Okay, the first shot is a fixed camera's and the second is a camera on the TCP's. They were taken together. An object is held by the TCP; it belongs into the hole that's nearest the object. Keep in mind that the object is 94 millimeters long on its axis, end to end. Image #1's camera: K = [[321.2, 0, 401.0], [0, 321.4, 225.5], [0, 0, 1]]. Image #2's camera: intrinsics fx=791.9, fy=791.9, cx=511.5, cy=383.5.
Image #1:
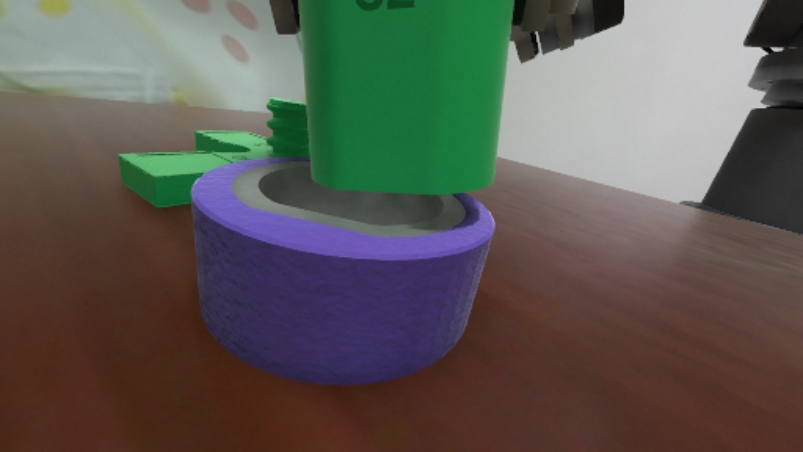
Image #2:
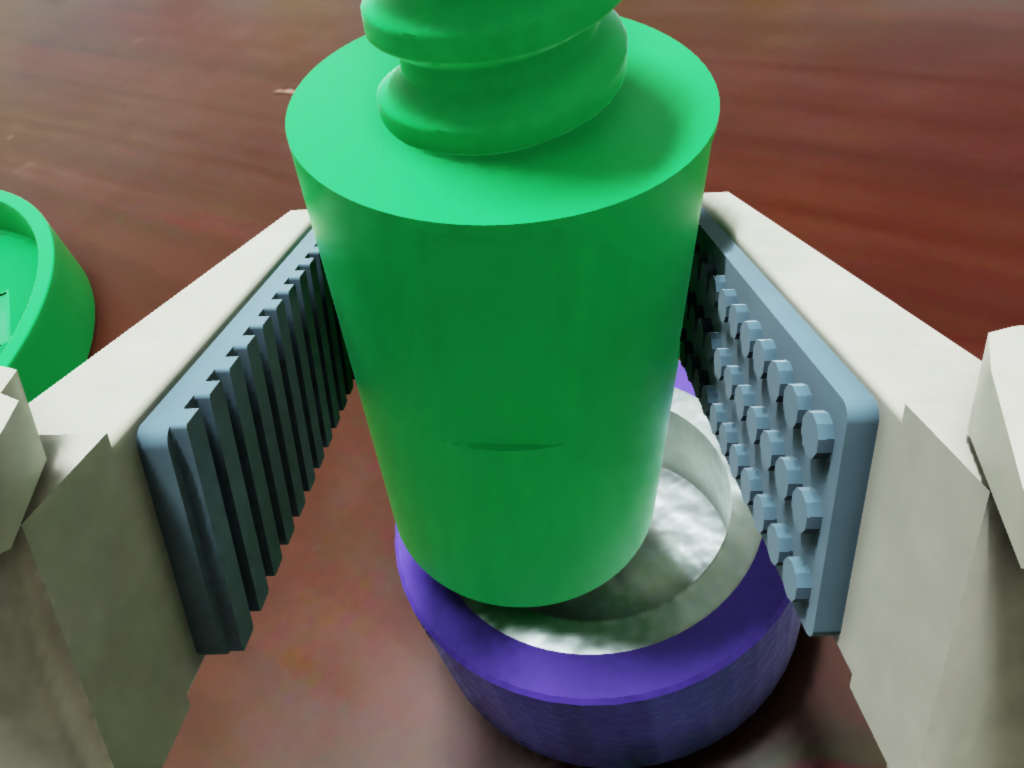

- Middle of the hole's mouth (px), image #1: (356, 189)
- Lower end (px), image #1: (402, 174)
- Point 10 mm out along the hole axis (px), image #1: (360, 148)
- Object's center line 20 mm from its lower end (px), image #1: (404, 83)
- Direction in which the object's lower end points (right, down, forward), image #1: [-0.02, 0.94, 0.33]
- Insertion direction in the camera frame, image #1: [-0.16, 0.92, 0.37]
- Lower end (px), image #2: (523, 485)
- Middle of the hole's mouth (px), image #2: (593, 496)
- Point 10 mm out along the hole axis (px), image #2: (585, 458)
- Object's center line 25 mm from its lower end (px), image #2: (517, 381)
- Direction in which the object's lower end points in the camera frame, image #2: [0.04, 0.67, 0.74]
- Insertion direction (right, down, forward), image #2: [0.19, 0.68, 0.71]
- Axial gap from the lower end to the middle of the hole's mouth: 6 mm
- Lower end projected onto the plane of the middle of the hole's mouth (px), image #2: (529, 505)
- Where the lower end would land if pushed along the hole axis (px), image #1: (399, 197)
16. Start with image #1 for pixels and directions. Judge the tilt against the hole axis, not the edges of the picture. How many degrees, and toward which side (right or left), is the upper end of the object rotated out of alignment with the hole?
8° to the left
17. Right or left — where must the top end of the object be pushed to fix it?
It must be pushed to the right.
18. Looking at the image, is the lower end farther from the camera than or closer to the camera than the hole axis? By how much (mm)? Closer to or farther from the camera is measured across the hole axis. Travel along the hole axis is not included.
1 mm closer
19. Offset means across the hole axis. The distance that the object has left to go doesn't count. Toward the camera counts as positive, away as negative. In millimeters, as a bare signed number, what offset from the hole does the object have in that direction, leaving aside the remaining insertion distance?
1
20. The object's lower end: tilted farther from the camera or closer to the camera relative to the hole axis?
Closer
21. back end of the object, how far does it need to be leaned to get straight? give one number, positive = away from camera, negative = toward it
-3°
